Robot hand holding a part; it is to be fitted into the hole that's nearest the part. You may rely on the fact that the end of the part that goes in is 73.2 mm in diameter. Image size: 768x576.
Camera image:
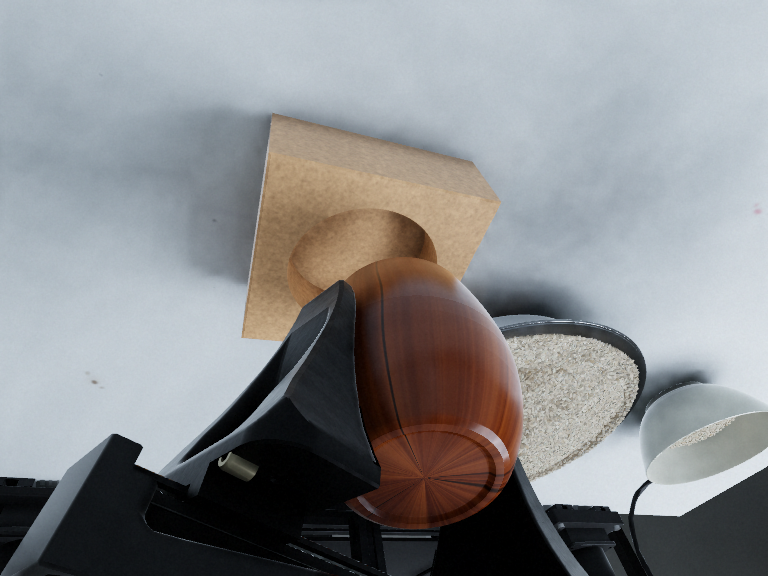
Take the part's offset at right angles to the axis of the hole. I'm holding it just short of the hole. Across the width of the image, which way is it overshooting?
To the right.

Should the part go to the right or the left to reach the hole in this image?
The left

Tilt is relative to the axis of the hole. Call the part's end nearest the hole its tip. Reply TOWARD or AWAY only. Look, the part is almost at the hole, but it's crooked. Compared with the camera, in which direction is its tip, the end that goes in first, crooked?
AWAY

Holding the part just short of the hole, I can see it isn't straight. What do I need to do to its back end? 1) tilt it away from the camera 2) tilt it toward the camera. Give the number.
1

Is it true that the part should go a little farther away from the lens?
No

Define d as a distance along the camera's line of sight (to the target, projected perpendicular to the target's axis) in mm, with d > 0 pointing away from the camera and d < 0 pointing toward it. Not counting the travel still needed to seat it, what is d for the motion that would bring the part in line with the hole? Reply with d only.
-3.6

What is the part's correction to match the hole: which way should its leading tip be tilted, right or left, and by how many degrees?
Left, 3.8 degrees

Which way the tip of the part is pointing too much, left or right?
It points too much to the right.
